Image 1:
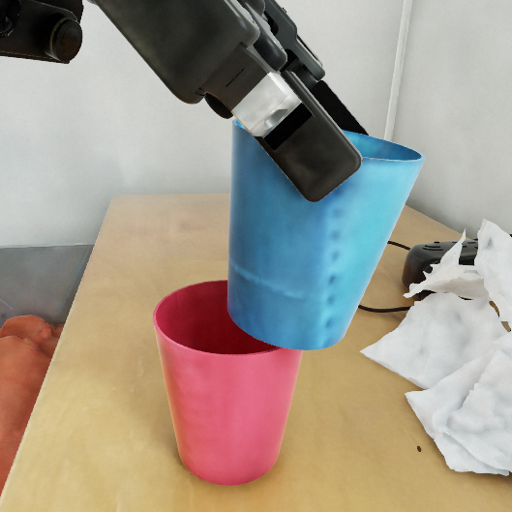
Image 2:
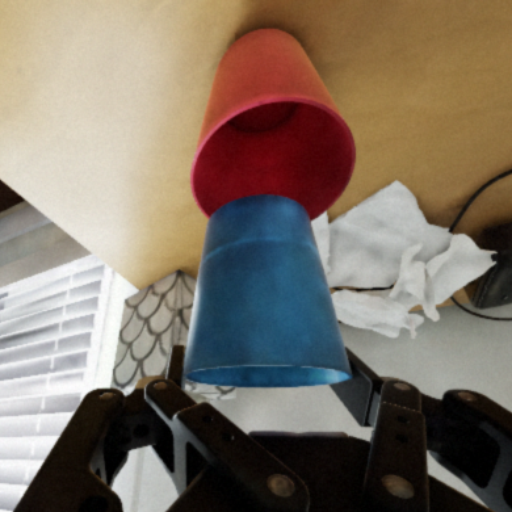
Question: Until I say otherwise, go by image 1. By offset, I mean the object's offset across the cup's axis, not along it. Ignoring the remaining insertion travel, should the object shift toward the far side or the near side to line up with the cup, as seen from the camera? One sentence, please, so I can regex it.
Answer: It should shift toward the far side.
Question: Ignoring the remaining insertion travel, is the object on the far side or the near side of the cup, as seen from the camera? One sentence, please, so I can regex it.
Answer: It is on the near side.
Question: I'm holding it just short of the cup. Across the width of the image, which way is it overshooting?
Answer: To the right.
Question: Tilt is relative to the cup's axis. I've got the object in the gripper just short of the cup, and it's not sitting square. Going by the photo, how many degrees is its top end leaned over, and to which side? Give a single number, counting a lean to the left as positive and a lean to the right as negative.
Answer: -7.8°
